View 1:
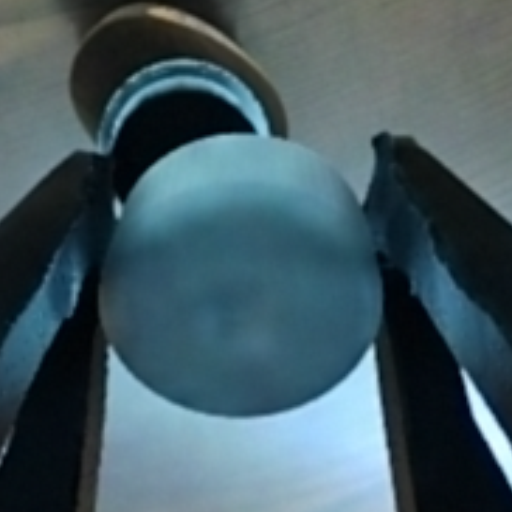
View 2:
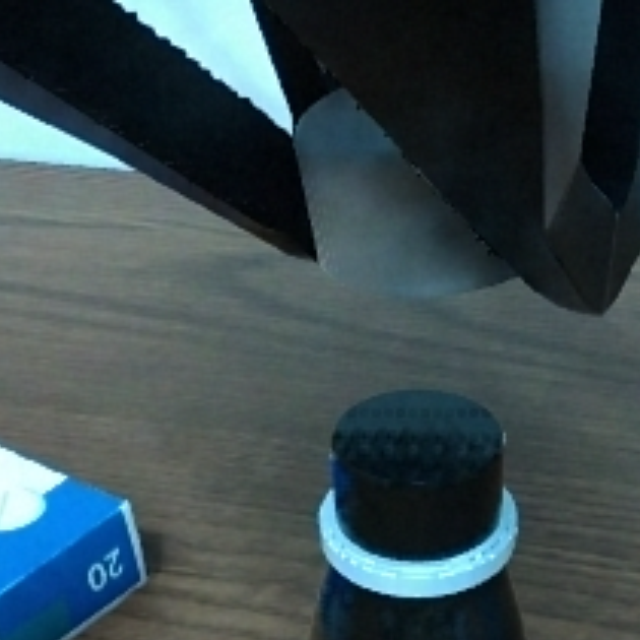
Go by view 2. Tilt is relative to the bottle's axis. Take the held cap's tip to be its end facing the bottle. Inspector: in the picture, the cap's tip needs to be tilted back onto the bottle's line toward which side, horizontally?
Left
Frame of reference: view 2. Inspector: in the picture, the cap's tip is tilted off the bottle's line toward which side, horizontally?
Right
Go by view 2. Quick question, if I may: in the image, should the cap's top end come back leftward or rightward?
It should come back 8° rightward.
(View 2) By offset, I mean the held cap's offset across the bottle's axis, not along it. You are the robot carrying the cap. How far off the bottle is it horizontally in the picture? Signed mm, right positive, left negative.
+3 mm
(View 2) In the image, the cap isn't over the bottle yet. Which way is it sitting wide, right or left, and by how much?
Right, 3 mm
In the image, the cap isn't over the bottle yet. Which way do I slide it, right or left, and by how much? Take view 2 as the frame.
Left, 3 mm
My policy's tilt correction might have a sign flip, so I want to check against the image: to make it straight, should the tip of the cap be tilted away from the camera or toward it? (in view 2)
The tip should be tilted toward the camera.
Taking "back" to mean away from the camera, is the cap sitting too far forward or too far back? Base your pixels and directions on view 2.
too far forward
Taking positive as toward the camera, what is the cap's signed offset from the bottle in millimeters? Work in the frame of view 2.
+5 mm
